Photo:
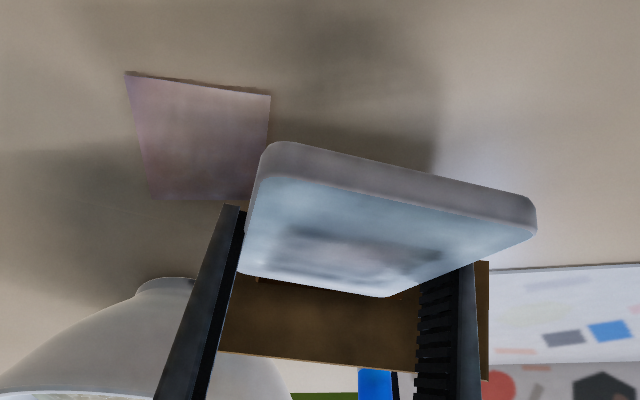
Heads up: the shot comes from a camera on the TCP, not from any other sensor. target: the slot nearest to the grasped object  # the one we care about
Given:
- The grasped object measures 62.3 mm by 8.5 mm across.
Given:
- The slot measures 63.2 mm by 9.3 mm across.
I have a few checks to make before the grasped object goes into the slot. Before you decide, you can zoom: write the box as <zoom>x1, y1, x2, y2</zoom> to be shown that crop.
<zoom>190, 70, 490, 370</zoom>
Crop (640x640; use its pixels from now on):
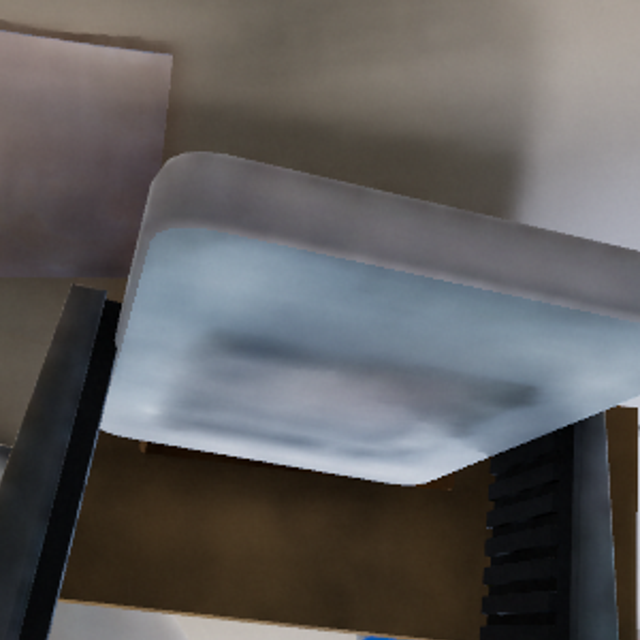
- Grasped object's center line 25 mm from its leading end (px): x=296, y=409

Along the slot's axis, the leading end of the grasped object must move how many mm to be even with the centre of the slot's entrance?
Hard to tell from nearly end-on: about 0 to 17 mm. A side view would help.
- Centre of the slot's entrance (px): x=300, y=448

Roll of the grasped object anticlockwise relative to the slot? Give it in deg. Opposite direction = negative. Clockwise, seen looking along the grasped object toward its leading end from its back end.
-2
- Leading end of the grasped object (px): x=262, y=440

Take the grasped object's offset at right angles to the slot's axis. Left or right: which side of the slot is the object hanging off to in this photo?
left
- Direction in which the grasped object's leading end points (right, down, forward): [-0.24, 0.36, 0.90]
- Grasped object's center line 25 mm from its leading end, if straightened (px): x=277, y=427
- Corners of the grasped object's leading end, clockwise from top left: x=113, y=391, x=407, y=445, x=405, y=487, x=104, y=434

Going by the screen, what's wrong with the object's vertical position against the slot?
It's high

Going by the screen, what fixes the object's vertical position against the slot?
Bring it lower

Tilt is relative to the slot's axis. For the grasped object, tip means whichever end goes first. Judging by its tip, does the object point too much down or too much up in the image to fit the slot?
down

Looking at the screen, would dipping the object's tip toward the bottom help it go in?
No

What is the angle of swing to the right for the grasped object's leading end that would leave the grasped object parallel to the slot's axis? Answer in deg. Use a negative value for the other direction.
7

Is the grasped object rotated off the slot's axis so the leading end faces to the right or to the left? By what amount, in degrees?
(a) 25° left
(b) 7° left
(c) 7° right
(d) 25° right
b
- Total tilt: 10°
